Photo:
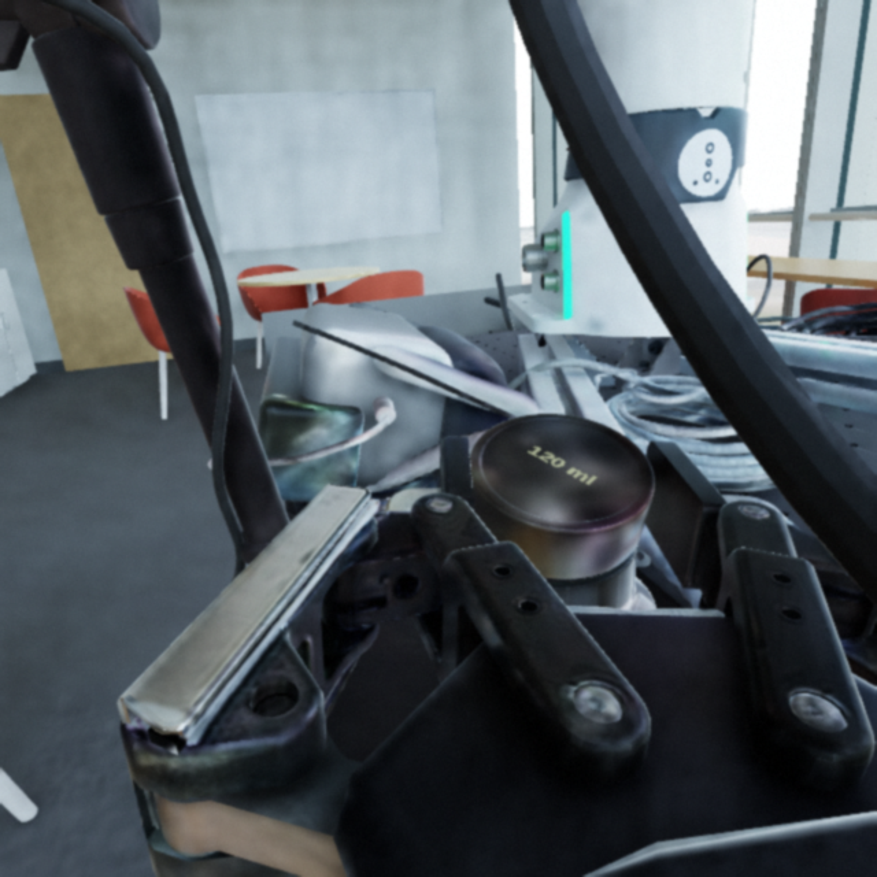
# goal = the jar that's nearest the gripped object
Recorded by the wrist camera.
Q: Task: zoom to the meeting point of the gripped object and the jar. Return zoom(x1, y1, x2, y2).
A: zoom(450, 400, 730, 680)
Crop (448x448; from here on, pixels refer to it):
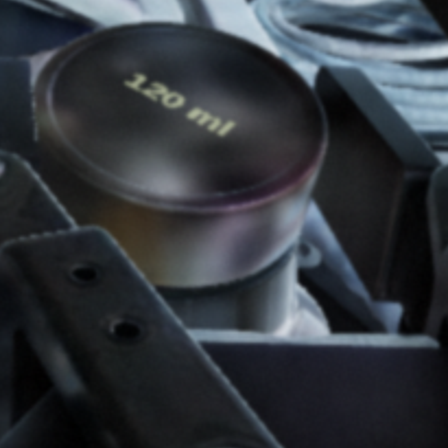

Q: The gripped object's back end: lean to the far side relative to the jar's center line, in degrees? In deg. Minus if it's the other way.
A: -15.2

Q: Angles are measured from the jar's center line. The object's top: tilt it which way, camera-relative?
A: Away from the camera.

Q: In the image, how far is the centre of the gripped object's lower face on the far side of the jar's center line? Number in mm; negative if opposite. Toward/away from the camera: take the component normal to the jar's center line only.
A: -0.8

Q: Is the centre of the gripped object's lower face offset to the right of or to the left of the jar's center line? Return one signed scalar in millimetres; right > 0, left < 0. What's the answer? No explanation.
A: 0.3

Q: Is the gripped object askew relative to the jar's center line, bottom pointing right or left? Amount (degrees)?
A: Left, 8.4°

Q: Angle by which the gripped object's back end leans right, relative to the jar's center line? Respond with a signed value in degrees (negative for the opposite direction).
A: 8.4

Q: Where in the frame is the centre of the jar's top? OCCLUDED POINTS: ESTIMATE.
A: (163, 222)

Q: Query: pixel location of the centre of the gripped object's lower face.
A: (164, 178)

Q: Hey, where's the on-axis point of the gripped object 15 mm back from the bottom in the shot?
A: (177, 110)

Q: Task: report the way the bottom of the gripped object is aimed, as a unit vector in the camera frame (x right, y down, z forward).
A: [-0.03, 0.81, 0.58]

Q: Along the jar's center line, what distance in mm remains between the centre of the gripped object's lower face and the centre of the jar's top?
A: 8.8 mm

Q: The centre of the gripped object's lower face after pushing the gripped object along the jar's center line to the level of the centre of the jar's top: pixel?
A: (165, 224)
